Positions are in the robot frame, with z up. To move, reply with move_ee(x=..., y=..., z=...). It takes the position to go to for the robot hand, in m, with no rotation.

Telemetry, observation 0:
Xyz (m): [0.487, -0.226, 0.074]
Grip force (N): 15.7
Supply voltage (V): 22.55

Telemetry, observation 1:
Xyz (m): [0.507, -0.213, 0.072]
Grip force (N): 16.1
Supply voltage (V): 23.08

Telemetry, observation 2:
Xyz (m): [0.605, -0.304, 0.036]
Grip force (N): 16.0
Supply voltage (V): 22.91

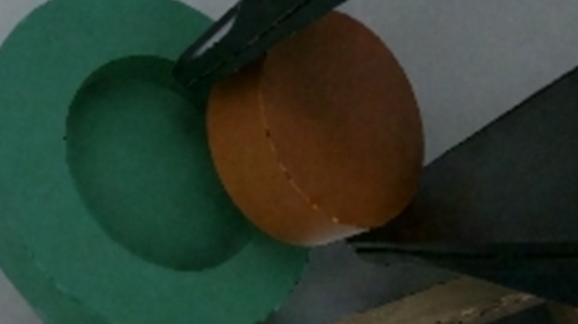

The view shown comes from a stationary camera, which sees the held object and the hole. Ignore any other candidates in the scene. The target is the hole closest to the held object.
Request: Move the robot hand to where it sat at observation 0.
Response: move_ee(x=0.487, y=-0.226, z=0.074)
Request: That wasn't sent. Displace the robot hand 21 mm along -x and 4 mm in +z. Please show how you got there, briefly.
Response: Now at [0.605, -0.304, 0.036]
Move by [-0.021, 0.000, 0.004]
x: 0.605 - 0.021 = 0.584
y: -0.304 + 0.000 = -0.304
z: 0.036 + 0.004 = 0.040
Answer: move_ee(x=0.584, y=-0.304, z=0.040)
